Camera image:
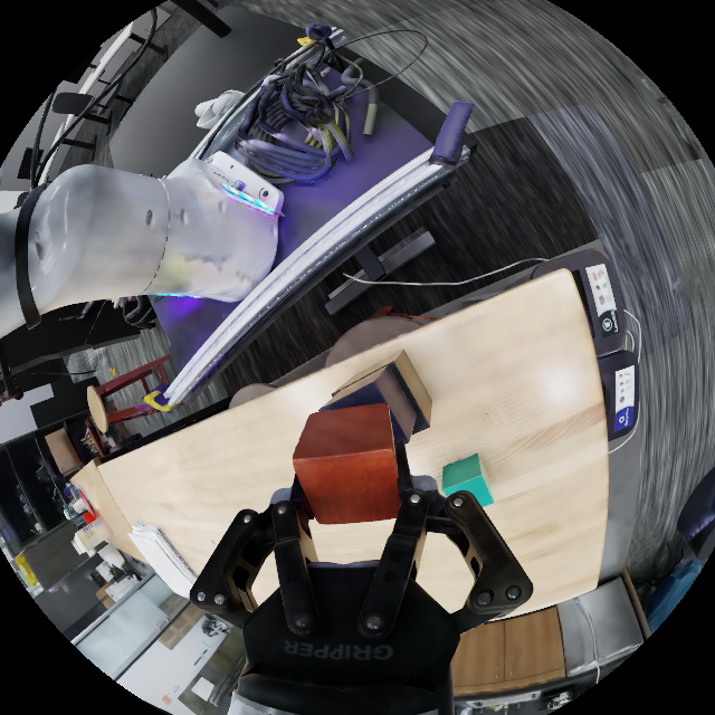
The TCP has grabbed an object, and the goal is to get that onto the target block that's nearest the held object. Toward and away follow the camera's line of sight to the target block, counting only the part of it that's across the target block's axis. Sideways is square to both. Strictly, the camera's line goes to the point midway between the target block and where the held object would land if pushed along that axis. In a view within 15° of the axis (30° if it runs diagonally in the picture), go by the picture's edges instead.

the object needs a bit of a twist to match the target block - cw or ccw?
ccw
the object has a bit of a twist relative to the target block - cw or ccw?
cw
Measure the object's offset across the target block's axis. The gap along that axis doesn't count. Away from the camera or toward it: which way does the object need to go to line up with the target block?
toward
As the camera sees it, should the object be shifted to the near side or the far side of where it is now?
the near side
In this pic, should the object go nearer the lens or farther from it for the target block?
Nearer
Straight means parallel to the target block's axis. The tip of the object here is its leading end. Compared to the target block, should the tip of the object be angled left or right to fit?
Right.
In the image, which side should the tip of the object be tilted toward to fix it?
Right
